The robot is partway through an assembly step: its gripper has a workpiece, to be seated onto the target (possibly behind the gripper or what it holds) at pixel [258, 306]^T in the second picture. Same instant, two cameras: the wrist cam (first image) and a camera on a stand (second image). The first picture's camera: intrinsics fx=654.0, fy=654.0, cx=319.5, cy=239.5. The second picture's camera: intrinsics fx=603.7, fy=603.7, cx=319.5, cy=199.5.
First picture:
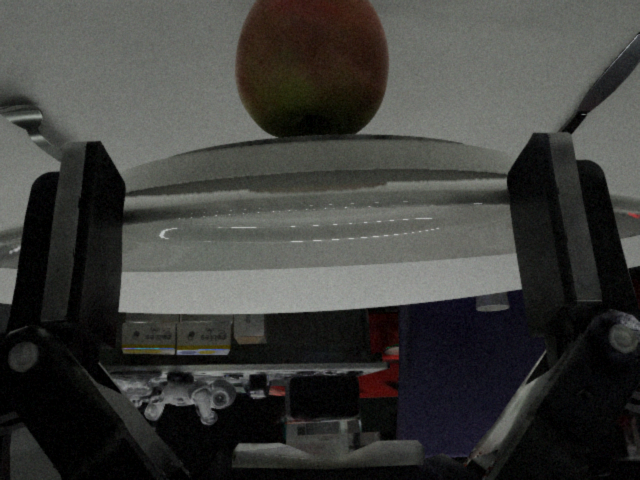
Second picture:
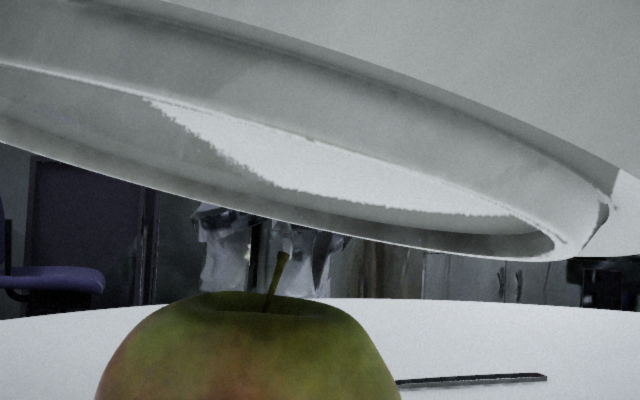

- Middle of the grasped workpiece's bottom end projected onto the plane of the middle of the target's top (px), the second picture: (224, 306)
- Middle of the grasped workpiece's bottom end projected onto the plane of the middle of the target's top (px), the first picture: (312, 120)
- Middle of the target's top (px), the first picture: (313, 127)
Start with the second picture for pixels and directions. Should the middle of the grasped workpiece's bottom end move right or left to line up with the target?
Right
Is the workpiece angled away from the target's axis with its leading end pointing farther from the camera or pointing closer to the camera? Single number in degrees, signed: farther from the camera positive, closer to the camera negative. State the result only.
-3.5
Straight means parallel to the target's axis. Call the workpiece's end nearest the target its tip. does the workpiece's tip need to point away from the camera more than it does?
yes
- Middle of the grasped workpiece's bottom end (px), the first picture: (315, 177)
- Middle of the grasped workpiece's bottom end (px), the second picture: (232, 187)
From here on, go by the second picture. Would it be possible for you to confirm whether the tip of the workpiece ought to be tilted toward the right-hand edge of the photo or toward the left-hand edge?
It ought to be tilted toward the right-hand edge.
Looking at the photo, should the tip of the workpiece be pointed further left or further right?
It should be pointed further right.
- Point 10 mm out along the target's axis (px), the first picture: (314, 149)
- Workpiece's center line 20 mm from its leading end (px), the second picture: (254, 99)
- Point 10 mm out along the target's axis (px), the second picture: (260, 260)
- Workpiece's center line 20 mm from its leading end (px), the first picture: (317, 225)
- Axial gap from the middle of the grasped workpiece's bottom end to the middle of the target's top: 25.7 mm
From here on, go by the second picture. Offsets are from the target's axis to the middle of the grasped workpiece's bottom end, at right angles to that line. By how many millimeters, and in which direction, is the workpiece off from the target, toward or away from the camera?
2.2 mm toward the camera
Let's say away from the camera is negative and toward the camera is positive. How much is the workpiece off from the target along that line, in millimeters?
+2.2 mm
